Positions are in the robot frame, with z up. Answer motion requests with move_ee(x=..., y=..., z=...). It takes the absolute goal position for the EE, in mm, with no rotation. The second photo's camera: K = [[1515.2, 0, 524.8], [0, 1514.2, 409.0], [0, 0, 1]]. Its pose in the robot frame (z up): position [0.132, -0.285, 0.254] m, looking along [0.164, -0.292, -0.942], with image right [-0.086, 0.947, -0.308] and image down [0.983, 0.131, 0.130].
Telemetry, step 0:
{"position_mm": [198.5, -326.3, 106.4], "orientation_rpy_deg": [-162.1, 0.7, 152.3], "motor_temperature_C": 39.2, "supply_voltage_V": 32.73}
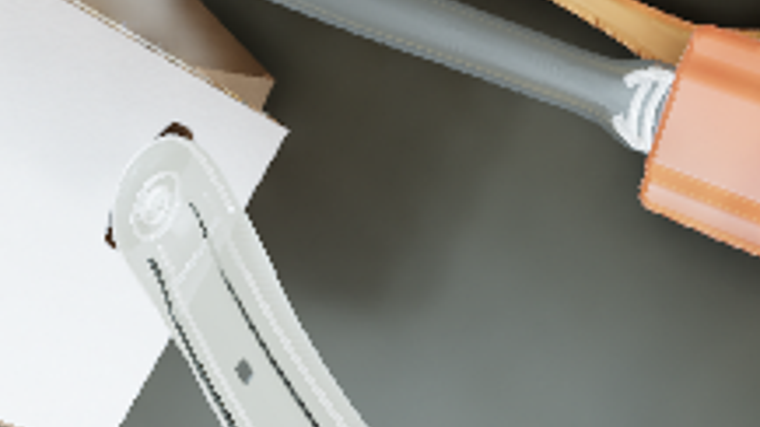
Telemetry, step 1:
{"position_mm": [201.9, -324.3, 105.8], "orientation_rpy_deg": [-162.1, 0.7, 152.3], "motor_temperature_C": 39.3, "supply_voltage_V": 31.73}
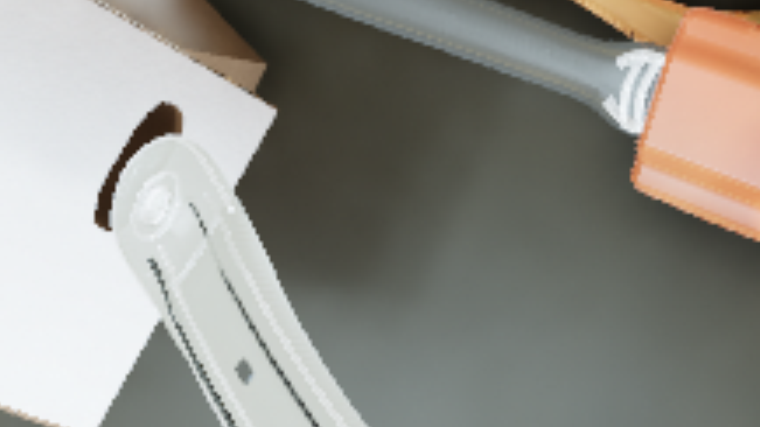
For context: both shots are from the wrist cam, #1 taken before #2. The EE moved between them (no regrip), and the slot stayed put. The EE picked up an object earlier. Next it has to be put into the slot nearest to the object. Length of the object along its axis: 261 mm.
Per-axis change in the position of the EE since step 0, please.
[3.4, 2.0, -0.6]
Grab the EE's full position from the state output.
[201.9, -324.3, 105.8]
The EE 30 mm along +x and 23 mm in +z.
move_ee(x=231.9, y=-324.3, z=128.8)
